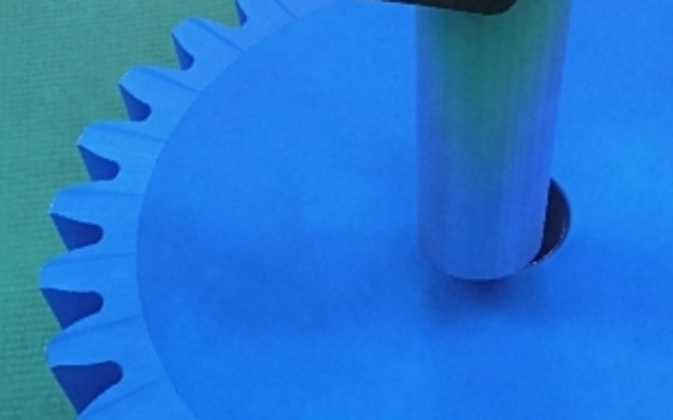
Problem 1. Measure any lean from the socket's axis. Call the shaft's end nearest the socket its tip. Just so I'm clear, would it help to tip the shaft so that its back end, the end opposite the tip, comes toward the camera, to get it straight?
Yes
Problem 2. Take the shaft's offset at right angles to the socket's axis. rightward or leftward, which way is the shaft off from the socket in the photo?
leftward
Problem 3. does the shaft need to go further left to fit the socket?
no
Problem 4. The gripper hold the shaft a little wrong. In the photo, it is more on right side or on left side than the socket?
Left side
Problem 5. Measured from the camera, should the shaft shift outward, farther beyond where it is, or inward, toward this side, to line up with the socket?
Outward
